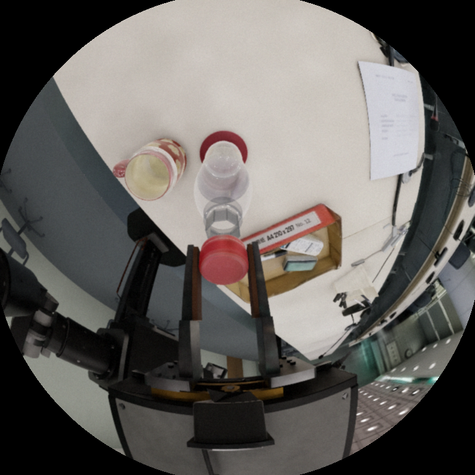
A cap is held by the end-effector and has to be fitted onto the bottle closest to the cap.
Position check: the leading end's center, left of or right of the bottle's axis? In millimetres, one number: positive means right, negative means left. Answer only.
0
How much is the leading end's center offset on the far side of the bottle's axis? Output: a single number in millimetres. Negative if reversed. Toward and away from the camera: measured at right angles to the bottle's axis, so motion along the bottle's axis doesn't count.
5
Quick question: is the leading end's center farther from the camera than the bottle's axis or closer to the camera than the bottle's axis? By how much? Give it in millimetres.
5 mm farther
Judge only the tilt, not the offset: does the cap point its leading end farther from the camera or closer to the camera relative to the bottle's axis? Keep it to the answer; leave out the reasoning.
farther
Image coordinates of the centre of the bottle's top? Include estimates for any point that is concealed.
(222, 233)
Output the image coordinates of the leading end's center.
(223, 252)
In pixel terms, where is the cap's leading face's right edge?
(245, 252)
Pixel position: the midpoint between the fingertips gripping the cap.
(223, 249)
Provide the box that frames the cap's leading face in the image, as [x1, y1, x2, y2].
[200, 234, 246, 268]
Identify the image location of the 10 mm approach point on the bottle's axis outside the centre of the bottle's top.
(223, 242)
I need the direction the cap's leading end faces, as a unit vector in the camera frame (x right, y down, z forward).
[-0.08, -0.58, 0.81]
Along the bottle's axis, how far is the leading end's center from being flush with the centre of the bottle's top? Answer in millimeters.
15 mm
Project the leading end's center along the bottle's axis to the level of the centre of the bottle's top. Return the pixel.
(223, 238)
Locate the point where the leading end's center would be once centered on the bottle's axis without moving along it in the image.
(223, 247)
